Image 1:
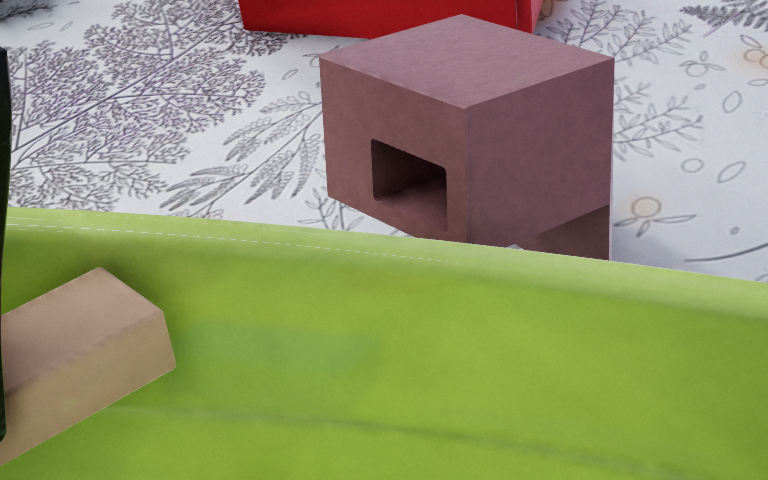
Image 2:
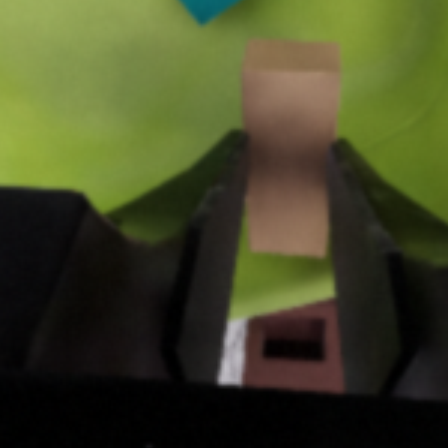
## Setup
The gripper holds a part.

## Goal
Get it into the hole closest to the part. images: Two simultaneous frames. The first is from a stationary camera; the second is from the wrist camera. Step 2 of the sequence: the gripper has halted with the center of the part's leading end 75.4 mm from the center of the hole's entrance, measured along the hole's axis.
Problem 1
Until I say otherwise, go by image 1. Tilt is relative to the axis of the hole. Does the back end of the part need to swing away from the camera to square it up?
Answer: No
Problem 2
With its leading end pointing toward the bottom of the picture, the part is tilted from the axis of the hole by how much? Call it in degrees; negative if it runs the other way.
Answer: -7
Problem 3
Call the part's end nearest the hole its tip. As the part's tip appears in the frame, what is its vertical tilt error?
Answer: Tip tilted up
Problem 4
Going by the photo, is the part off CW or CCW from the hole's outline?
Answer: It's off 2° CW.
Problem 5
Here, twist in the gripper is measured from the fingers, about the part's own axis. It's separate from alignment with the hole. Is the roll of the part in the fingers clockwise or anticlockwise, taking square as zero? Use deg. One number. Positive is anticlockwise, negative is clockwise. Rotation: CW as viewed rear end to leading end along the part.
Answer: -2
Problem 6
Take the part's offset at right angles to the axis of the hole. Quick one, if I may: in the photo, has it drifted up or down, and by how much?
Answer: Down, 6 mm
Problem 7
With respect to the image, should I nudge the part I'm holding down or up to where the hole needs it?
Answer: up
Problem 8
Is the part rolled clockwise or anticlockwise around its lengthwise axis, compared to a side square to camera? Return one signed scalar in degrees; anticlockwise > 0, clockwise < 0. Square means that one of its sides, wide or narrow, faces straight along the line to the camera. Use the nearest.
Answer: -35
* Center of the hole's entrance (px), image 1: [408, 184]
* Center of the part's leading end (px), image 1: [139, 315]
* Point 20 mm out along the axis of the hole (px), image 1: [341, 209]
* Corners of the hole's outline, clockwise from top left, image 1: [370, 137], [446, 168], [447, 234], [373, 200]
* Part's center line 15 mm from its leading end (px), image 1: [75, 348]
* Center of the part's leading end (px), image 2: [288, 235]
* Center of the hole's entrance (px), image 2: [293, 337]
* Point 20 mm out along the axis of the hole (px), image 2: [294, 318]
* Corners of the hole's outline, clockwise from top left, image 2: [262, 314], [325, 318], [326, 361], [259, 357]
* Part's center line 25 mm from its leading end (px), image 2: [289, 185]
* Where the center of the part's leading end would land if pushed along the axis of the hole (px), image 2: [286, 323]
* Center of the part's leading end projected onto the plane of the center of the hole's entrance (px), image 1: [417, 209]
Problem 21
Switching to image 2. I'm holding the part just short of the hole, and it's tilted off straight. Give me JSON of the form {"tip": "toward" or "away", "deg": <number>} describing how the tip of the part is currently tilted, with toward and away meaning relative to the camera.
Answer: {"tip": "toward", "deg": 8}
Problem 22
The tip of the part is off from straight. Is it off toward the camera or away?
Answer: toward
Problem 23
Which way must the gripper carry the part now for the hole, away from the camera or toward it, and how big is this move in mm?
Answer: Toward the camera, 5 mm.
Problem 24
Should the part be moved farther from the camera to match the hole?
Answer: No
